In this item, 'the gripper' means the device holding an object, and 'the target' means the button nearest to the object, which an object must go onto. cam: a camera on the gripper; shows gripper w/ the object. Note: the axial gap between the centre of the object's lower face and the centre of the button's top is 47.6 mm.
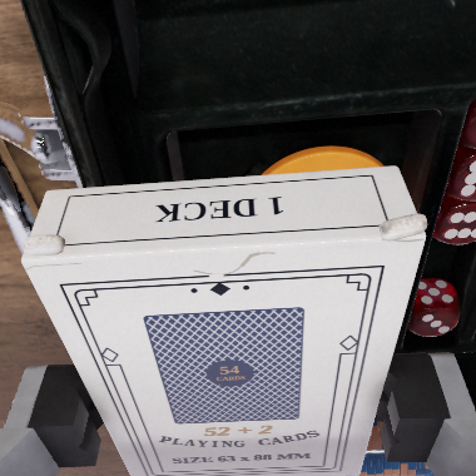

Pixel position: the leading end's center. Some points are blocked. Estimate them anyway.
[233, 329]
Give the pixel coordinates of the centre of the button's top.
[320, 220]
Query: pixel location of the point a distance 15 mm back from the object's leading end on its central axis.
[235, 382]
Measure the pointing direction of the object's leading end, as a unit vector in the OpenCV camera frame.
[0.00, -0.74, 0.68]
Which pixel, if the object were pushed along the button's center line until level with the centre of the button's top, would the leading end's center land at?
[228, 208]
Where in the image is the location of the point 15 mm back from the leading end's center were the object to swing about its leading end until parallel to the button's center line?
[236, 381]
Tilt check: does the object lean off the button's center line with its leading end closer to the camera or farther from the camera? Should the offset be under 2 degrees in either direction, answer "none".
none
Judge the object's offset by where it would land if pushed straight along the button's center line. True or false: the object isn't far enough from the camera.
True
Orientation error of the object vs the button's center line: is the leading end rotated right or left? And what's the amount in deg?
right, 1 degree
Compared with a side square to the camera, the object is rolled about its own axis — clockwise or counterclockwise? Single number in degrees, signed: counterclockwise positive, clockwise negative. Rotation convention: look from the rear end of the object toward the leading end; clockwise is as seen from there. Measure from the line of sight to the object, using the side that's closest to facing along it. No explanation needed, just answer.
3
